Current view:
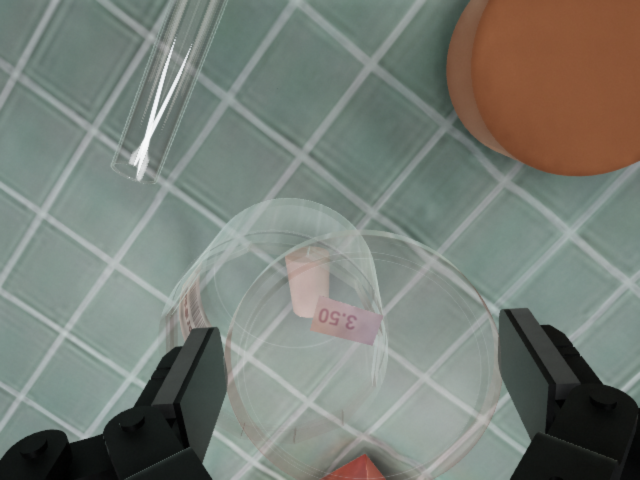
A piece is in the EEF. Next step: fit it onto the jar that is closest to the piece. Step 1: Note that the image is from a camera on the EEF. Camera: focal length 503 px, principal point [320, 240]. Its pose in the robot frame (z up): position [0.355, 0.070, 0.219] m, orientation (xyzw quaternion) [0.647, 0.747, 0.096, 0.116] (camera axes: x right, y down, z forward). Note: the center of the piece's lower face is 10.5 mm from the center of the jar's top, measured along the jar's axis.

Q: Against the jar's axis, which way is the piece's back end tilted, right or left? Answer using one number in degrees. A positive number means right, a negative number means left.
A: -1

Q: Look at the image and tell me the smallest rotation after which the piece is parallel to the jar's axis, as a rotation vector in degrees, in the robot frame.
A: [-2, 6, 0]

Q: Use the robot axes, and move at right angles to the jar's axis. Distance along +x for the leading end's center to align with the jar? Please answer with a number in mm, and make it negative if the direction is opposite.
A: 8

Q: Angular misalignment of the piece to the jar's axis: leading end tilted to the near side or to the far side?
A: far side

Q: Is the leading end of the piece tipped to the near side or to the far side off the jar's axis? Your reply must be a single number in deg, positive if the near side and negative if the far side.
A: -6

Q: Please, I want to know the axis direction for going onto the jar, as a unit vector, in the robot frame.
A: [0.00, 0.00, -1.00]

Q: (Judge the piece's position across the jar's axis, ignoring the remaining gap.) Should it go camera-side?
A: No.

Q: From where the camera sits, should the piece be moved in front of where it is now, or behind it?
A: behind

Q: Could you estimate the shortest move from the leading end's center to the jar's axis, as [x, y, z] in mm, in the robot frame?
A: [8.4, -28.6, 0.0]

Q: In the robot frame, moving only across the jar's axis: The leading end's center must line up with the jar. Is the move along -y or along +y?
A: -y
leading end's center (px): [360, 358]
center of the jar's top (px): [272, 352]
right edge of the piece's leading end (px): [492, 375]
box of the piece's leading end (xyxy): [230, 229, 494, 476]
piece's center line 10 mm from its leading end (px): [360, 373]
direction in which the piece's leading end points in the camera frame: [0.06, -0.19, 0.98]
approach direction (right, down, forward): [0.05, -0.29, 0.95]
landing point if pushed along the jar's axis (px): [359, 342]
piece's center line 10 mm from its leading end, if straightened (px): [361, 376]
